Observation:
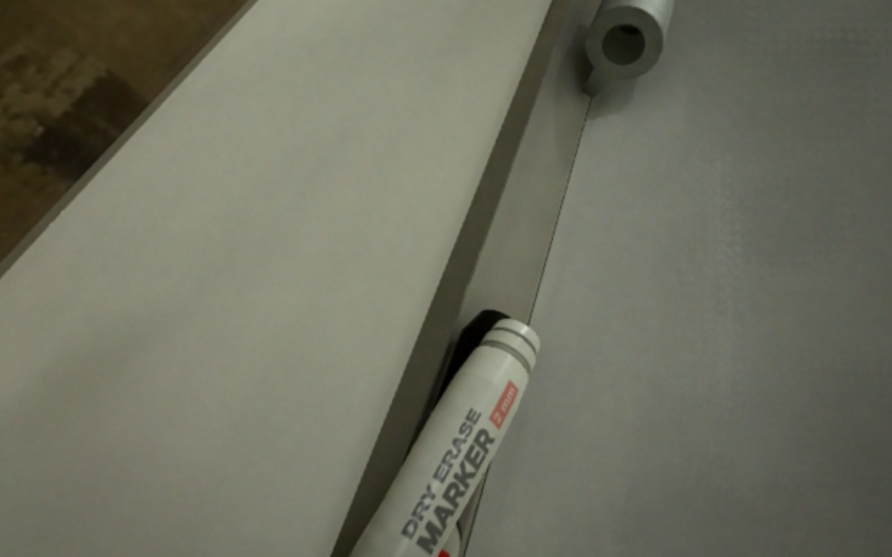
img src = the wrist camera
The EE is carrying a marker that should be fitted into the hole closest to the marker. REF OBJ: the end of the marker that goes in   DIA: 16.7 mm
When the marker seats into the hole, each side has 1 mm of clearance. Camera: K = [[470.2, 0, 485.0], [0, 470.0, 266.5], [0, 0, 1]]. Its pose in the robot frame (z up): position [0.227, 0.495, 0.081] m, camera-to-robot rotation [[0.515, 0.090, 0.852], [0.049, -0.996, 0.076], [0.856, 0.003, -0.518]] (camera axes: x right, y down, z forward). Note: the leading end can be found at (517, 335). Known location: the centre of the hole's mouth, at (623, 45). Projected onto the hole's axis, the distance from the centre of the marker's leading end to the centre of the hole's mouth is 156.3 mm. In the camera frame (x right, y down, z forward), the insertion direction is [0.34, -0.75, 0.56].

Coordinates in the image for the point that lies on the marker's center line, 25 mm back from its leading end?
(472, 415)
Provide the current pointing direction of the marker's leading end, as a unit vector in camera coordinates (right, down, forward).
[0.46, -0.66, 0.60]
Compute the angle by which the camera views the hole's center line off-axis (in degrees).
27
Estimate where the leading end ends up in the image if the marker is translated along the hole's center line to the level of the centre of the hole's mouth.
(623, 45)
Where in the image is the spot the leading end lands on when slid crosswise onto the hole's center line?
(517, 335)
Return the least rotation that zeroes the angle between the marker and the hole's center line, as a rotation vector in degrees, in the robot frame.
[-4, 3, 8]
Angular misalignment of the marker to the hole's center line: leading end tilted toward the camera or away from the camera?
Away
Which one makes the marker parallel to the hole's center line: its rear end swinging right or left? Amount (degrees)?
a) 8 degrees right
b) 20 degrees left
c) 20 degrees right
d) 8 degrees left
a
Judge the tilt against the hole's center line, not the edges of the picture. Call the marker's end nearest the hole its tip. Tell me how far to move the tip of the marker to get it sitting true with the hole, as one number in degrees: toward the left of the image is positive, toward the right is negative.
8°
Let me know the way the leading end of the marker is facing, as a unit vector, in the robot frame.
[0.68, 0.72, 0.08]
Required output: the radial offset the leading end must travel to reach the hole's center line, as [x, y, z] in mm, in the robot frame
[0.1, -0.1, 0.0]
